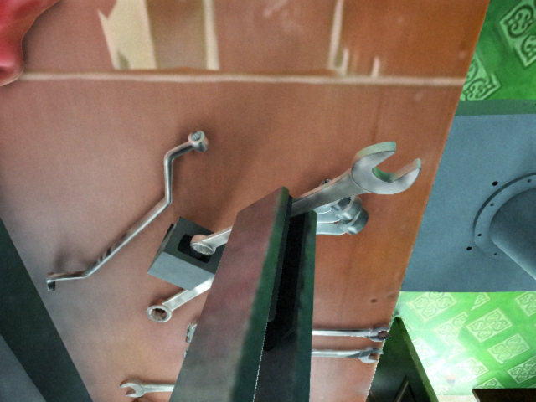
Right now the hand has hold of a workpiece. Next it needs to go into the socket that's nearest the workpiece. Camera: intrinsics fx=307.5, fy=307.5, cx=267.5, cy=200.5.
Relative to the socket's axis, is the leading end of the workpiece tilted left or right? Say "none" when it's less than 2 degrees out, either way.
Left
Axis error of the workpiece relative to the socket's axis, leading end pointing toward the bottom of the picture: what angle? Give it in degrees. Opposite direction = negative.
-2
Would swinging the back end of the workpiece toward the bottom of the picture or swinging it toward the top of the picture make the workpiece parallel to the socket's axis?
Up
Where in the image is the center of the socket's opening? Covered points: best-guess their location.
(196, 248)
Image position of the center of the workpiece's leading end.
(197, 247)
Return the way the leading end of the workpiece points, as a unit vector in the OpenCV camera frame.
[-0.66, 0.31, 0.68]
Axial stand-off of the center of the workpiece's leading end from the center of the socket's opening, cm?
0.15 cm
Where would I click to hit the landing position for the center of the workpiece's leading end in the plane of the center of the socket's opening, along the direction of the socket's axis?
(196, 248)
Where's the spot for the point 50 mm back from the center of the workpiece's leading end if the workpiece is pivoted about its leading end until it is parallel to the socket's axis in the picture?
(227, 218)
